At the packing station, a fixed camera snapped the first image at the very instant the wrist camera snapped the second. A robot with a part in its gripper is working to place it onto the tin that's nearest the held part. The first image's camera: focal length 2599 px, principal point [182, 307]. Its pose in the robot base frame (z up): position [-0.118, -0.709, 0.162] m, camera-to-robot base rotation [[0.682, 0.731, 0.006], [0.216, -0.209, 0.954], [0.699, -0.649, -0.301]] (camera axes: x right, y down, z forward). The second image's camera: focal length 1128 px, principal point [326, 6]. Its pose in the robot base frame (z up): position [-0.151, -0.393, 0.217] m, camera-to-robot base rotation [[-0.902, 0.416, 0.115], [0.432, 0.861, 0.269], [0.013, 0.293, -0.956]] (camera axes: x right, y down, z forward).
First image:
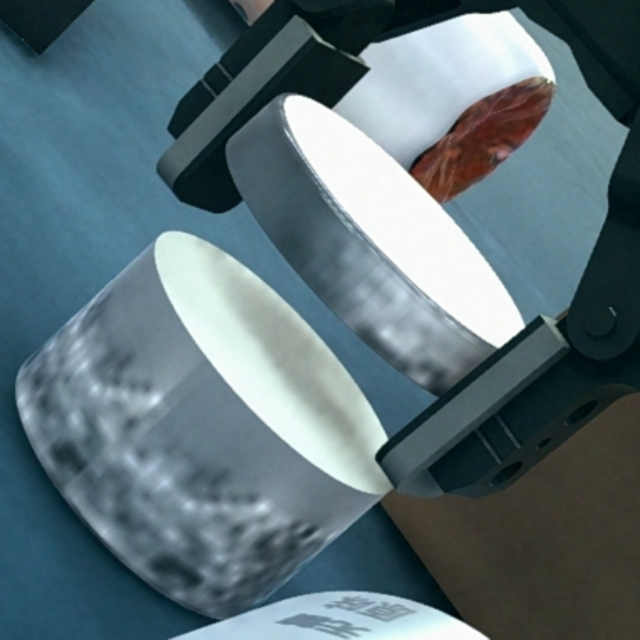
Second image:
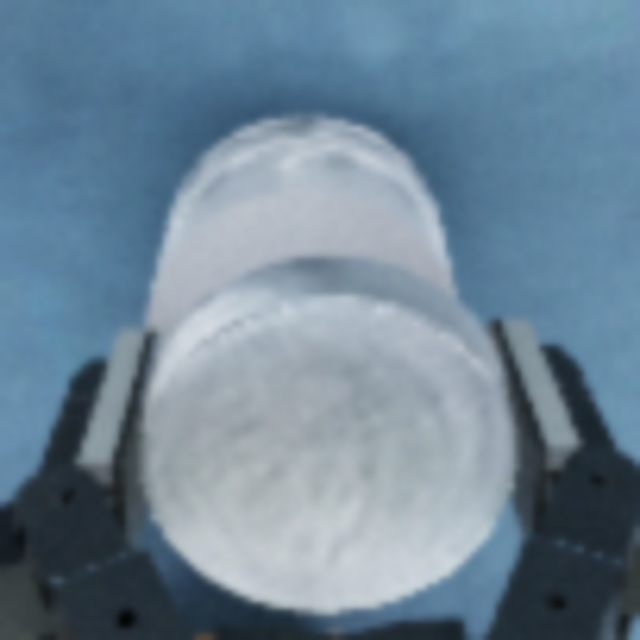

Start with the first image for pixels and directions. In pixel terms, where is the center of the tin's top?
[277, 360]
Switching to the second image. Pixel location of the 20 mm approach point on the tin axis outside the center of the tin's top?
[302, 399]
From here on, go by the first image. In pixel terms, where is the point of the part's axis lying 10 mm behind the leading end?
[397, 230]
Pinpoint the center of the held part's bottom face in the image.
[355, 270]
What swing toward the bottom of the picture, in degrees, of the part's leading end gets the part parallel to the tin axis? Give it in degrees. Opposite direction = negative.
-1
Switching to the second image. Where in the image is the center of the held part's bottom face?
[327, 414]
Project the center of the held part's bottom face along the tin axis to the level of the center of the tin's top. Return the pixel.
[325, 348]
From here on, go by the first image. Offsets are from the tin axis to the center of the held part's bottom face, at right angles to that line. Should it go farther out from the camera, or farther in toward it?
Farther in toward the camera, 4.9 mm.
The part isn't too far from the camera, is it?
Yes, it is.
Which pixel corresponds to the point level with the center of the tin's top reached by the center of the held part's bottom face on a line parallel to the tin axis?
[274, 343]
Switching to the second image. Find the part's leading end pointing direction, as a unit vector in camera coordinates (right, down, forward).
[-0.03, -0.29, 0.96]
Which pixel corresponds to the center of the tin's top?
[303, 332]
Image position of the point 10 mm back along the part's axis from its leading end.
[329, 454]
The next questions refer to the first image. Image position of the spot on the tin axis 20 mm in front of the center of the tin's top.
[362, 283]
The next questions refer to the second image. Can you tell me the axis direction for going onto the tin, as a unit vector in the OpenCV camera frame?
[-0.01, -0.29, 0.96]
